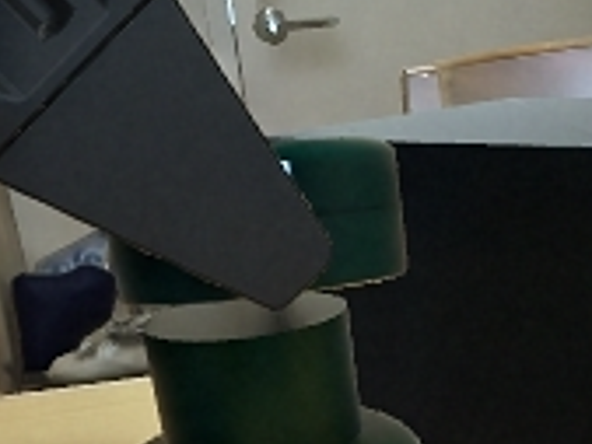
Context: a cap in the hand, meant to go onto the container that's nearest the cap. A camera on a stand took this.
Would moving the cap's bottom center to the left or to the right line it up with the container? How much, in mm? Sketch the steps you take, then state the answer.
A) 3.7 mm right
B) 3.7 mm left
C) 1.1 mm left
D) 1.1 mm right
Bottom at [267, 288], container at [245, 314]
Gap along the axis ≈ 6.4 mm
Pushed straight on, it lands at [274, 334]
Its miss has a component of 25.6 px to the right
Scale that way ≈ 6.91 px/mm
Offset = 25.6 / 6.91 = 3.7 mm
=> B
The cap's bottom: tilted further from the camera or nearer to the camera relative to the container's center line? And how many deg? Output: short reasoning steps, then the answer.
If it were straight, the cap would be seen about 79° from end-on
It's seen about 87° from end-on
Its rear end leans 87 - 79 = 8° further from the camera, so its bottom points nearer to the camera
=> 8° nearer
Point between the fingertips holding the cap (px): [300, 279]
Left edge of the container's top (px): [140, 326]
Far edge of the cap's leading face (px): [265, 281]
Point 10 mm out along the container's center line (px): [234, 247]
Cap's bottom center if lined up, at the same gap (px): [238, 271]
